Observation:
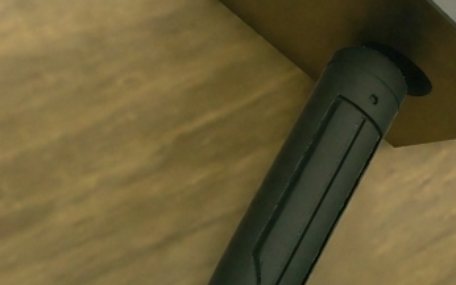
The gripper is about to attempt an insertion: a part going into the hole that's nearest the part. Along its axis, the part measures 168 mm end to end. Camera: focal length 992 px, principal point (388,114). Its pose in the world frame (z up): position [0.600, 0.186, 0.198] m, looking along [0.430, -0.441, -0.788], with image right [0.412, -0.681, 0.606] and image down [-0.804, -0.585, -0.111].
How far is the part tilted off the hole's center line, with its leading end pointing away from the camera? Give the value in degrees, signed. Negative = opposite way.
6
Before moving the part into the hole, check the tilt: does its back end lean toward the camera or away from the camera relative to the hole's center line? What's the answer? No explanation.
toward
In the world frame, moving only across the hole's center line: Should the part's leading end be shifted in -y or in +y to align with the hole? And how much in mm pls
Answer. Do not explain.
-y, 4 mm
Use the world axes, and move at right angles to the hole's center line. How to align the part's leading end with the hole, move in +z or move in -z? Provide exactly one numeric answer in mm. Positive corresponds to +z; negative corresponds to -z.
2
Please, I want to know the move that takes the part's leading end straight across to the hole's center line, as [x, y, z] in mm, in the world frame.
[0.0, -3.7, 1.7]
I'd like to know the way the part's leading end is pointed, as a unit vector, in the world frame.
[0.99, -0.06, -0.08]
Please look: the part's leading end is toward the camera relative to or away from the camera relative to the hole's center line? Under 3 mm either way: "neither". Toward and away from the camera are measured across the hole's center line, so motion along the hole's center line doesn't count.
neither
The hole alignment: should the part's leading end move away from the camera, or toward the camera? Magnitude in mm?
0 mm
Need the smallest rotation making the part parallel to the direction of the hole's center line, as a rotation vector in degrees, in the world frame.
[0, -5, 3]
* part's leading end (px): (373,68)
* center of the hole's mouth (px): (394,69)
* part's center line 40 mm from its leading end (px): (291,217)
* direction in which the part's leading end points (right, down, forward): [0.40, -0.76, 0.52]
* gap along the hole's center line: 2 mm
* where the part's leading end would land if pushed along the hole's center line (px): (377,60)
